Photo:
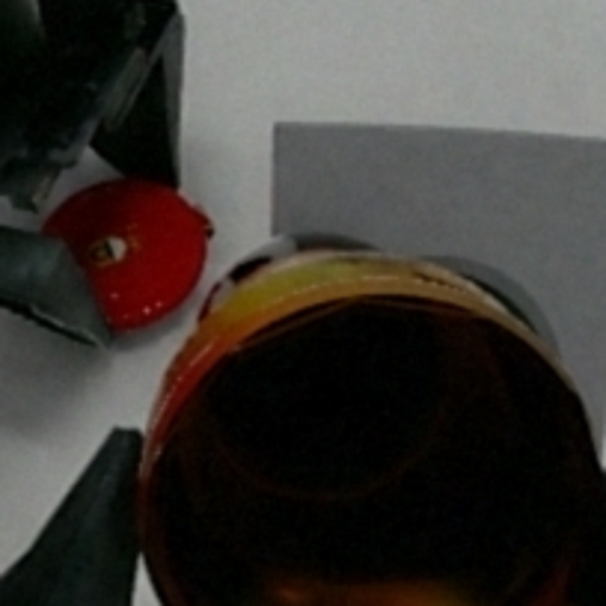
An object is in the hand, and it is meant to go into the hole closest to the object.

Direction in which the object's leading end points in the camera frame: [-0.05, -0.27, 0.96]
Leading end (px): (313, 347)
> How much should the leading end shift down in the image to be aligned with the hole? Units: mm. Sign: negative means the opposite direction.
13.2
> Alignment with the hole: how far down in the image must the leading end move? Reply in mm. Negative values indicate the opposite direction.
13.2
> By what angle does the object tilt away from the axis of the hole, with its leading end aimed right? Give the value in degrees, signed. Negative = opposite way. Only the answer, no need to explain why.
0
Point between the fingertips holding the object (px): (364, 423)
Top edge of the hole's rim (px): (440, 272)
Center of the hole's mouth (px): (437, 390)
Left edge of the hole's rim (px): (319, 391)
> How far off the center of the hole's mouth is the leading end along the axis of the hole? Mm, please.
Unclear at this size: roughly 0 to 6 mm. A closer look would help.
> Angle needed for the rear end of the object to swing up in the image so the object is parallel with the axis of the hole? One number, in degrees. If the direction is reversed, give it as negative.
1
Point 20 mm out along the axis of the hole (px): (452, 406)
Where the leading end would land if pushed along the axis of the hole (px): (312, 346)
